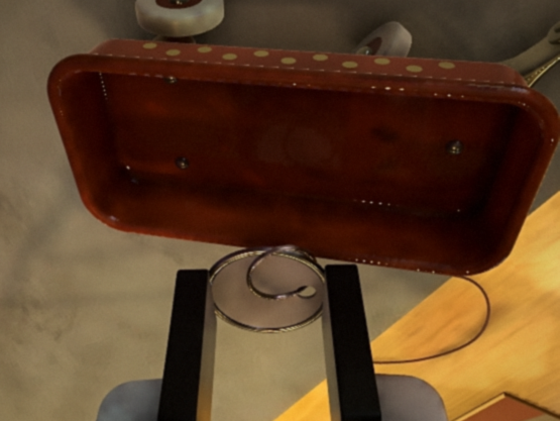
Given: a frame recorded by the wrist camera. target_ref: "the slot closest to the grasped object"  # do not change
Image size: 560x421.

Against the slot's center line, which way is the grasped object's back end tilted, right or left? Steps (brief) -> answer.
Leading end at (270, 285)
10 mm back along its center line: (271, 320)
If it were straight, that would be at (263, 320)
The difference has a component of 8.3 px right
At about 4.48 px/mm, that's 8.3 / 4.48 = 1.9 mm
Its back end leans asin(1.9 / 10) = 11° that way, so its leading end points left
=> right

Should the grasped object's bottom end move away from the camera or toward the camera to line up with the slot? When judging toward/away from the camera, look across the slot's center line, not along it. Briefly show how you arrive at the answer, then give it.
Leading end at (270, 285), slot at (279, 177)
Gap along the axis ≈ 7.7 mm
Pushed straight in, it lands at (276, 261)
Its miss has a component of 82.3 px away from the camera
Scale that way ≈ 3.05 px/mm
Offset = 82.3 / 3.05 = 27.0 mm
=> toward

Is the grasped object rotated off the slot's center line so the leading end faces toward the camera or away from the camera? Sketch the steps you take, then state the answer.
Leading end at (270, 285)
10 mm back along its center line: (271, 320)
If it were straight, that would be at (263, 320)
The difference has a component of 1.0 px toward the camera
At about 2.58 px/mm, that's 1.0 / 2.58 = 0.4 mm
Its back end leans asin(0.4 / 10) = 2° that way, so its leading end points away from the camera
=> away
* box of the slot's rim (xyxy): [48, 69, 556, 275]
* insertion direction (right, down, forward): [0.22, -0.67, 0.71]
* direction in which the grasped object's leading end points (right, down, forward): [0.03, -0.68, 0.73]
